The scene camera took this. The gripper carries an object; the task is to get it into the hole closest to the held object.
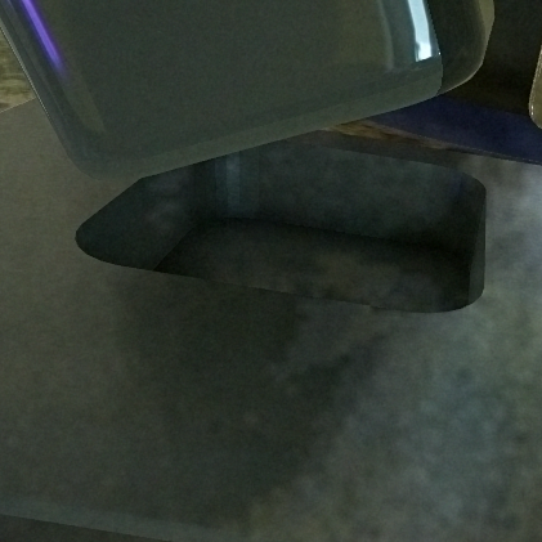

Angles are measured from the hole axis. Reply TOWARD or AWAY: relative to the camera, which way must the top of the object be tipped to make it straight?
TOWARD

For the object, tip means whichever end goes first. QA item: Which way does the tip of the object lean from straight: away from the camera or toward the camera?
The tip leans 7° toward the camera.

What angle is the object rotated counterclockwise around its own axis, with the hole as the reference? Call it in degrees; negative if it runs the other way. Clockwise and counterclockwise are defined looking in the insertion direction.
-2
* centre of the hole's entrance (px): (314, 204)
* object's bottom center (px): (321, 103)
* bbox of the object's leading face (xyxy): [77, 31, 494, 203]
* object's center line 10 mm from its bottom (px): (297, 36)
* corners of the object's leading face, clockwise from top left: (77, 203), (229, 107), (494, 31), (483, 95)
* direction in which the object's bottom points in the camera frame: [0.27, 0.85, 0.44]
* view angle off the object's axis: 82°
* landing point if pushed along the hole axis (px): (315, 204)
